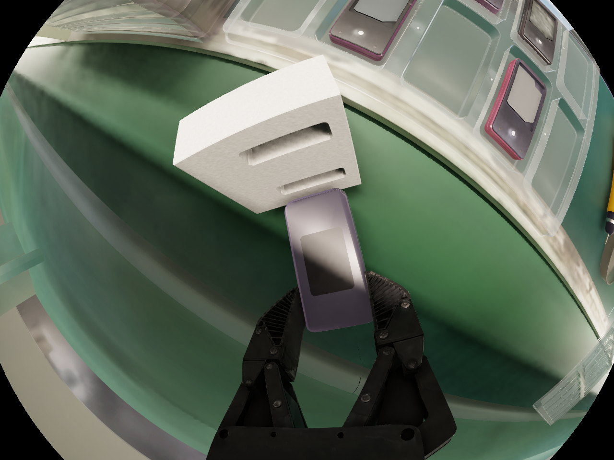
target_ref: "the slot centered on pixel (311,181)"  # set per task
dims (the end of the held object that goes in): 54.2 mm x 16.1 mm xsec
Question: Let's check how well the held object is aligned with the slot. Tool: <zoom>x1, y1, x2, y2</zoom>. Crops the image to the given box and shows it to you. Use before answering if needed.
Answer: <zoom>190, 130, 420, 360</zoom>
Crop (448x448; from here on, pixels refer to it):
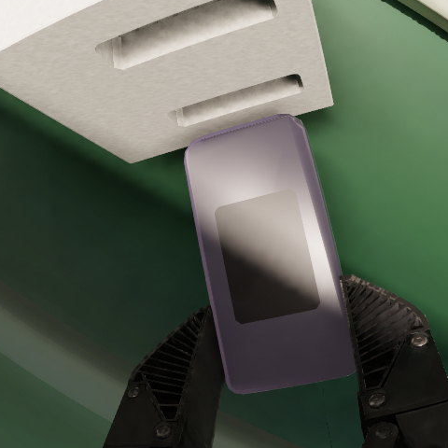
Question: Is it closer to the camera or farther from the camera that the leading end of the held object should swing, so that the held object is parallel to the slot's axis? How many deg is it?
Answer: 2.5 degrees farther
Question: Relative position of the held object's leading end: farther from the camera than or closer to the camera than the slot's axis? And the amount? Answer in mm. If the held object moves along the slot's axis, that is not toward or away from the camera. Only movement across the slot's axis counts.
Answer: 20 mm farther
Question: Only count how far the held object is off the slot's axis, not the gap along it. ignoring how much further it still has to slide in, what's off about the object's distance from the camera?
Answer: it's too far
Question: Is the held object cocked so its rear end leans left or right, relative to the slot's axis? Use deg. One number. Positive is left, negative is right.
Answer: -0.9
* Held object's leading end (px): (242, 129)
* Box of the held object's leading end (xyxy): [192, 110, 292, 146]
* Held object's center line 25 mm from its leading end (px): (254, 183)
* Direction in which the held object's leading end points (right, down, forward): [-0.19, -0.95, 0.24]
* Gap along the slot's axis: 3 mm
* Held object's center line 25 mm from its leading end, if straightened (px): (253, 182)
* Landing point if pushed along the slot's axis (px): (240, 122)
